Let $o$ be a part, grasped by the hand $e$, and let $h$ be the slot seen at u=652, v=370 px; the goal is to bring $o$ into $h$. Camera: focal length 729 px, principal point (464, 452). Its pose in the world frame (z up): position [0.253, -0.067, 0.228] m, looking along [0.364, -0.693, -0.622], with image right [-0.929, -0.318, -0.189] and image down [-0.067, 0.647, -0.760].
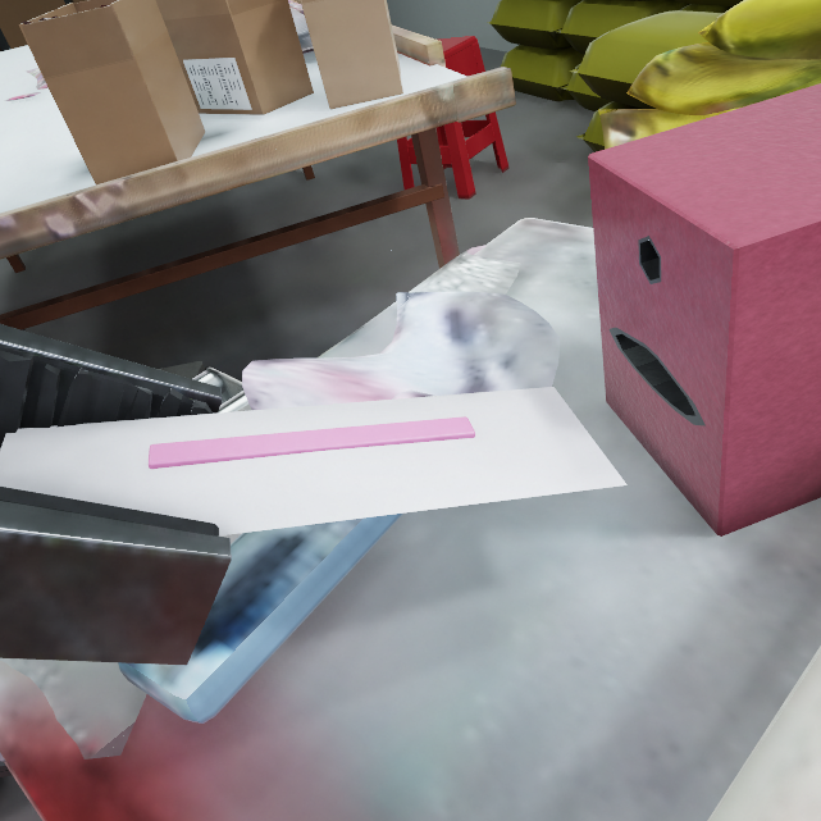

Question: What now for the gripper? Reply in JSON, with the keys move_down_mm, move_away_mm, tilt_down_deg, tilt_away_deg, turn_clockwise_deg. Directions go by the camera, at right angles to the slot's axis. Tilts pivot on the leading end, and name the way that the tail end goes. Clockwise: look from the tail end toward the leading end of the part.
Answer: {"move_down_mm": -6.5, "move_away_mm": 11.0, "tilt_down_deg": 13, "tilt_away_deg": 10, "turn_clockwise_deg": 0}

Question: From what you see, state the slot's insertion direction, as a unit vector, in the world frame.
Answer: [-0.81, -0.59, 0.00]

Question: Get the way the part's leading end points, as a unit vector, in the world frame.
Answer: [-0.78, -0.56, -0.28]

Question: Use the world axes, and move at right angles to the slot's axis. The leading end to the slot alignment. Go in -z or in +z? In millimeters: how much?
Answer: 1.9 mm -z
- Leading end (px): (587, 431)
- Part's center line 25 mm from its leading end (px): (446, 445)
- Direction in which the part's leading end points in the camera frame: [0.95, -0.10, 0.28]
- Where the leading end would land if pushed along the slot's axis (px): (687, 395)
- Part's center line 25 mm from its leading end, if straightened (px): (449, 480)
